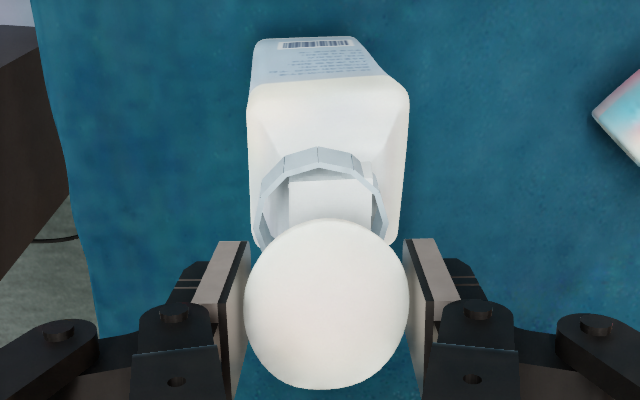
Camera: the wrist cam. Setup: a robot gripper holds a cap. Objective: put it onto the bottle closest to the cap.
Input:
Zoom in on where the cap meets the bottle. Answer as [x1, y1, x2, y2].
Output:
[160, 50, 510, 400]
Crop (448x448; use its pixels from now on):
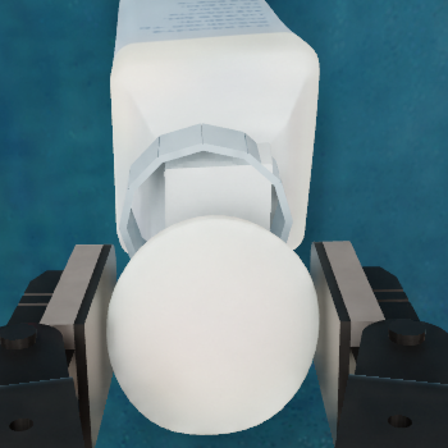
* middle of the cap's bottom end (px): [212, 317]
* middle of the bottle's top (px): [207, 223]
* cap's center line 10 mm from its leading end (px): [212, 327]
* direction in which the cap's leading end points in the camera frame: [0.00, -0.03, 1.00]
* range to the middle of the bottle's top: 16.5 cm
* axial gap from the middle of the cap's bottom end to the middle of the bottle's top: 10.8 mm
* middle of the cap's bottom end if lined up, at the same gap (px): [208, 250]
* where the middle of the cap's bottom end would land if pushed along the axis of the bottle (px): [210, 288]
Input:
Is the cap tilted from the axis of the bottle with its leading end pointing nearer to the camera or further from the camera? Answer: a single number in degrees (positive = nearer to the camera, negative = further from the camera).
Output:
-22
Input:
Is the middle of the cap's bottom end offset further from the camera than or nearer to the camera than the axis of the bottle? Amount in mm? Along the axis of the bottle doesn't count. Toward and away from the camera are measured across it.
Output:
13.6 mm further
